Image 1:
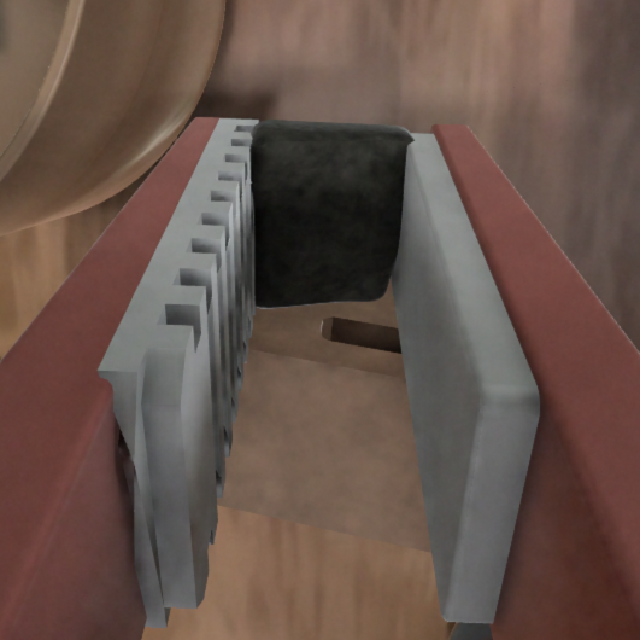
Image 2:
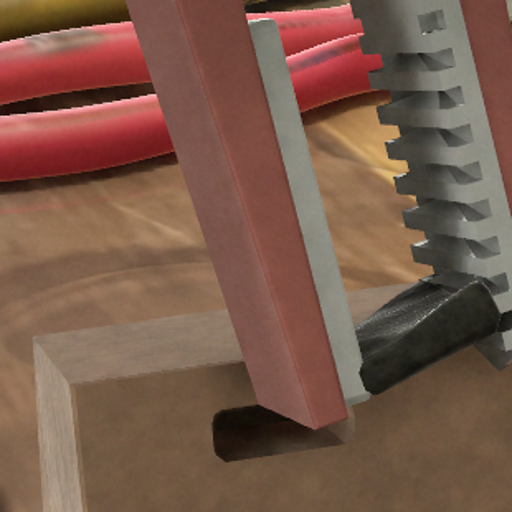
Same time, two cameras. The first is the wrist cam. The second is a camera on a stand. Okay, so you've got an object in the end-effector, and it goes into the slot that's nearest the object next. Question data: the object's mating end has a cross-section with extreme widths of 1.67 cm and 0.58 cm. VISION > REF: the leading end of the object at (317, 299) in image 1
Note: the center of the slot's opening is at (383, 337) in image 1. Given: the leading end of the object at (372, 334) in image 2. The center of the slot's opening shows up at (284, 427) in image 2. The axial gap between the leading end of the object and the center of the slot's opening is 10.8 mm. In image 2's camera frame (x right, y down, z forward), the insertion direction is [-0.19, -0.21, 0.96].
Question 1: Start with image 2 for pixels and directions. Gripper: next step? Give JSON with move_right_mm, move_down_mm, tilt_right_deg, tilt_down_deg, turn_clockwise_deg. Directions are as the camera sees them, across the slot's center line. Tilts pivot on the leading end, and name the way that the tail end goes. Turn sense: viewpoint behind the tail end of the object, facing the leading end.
{"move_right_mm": -6.9, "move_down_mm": 13.3, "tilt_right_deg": 3, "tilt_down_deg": 10, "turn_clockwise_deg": 20}

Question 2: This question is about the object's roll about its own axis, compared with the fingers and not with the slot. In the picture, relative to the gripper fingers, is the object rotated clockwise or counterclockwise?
It's rotated counterclockwise.

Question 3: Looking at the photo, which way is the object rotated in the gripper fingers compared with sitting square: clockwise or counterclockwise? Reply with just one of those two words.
counterclockwise
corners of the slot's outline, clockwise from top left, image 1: (324, 315), (447, 337), (448, 362), (316, 338)
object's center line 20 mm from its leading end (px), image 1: (337, 140)
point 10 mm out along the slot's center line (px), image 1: (394, 271)
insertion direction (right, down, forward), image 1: [-0.10, 0.93, 0.36]
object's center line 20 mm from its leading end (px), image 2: (424, 342)
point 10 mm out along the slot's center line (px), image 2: (308, 449)
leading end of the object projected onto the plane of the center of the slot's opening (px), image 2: (343, 314)
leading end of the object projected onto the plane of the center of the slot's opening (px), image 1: (307, 378)

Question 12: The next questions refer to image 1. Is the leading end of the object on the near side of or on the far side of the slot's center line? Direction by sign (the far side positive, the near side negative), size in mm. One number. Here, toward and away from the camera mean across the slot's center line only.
-12

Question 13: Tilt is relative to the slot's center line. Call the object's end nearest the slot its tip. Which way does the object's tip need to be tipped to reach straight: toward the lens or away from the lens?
Toward the lens, by 11°.

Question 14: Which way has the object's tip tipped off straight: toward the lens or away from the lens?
Away from the lens, by 11°.
